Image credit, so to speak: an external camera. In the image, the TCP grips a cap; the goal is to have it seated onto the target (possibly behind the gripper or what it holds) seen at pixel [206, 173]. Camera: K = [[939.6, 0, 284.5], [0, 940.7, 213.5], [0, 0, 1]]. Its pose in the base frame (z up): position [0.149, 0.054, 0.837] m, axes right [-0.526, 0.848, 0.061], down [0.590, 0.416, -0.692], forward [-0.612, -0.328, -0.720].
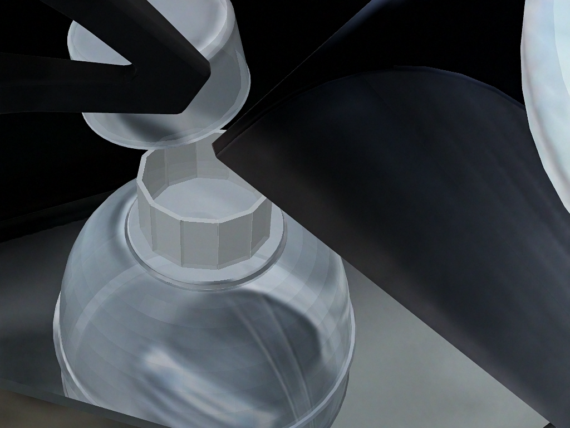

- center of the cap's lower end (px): (165, 87)
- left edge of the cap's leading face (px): (79, 98)
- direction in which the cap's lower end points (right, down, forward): [0.09, 0.65, 0.76]
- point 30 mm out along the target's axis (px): (206, 82)
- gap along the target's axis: 23.7 mm
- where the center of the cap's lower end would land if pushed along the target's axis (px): (168, 157)
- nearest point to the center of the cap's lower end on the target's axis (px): (206, 102)

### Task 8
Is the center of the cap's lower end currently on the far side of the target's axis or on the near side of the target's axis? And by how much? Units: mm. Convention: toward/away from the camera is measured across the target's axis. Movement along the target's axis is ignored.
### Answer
far side, 6.0 mm

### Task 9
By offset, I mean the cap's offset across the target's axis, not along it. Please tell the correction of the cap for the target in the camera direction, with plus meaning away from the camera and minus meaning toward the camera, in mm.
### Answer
-6.0 mm

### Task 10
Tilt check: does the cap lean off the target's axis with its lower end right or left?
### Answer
right

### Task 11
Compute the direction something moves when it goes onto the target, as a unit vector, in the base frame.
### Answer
[0.00, 0.00, -1.00]

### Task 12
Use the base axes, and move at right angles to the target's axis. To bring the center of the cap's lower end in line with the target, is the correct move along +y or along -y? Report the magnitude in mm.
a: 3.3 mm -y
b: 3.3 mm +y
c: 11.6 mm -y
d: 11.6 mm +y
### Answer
d

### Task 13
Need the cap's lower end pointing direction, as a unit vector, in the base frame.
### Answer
[-0.13, 0.10, -0.99]

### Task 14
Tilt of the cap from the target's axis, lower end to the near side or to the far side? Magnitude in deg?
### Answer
far side, 3°

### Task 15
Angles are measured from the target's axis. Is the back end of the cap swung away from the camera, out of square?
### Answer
No

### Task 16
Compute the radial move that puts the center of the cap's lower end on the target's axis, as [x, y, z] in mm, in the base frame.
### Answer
[-1.1, 11.6, 0.0]
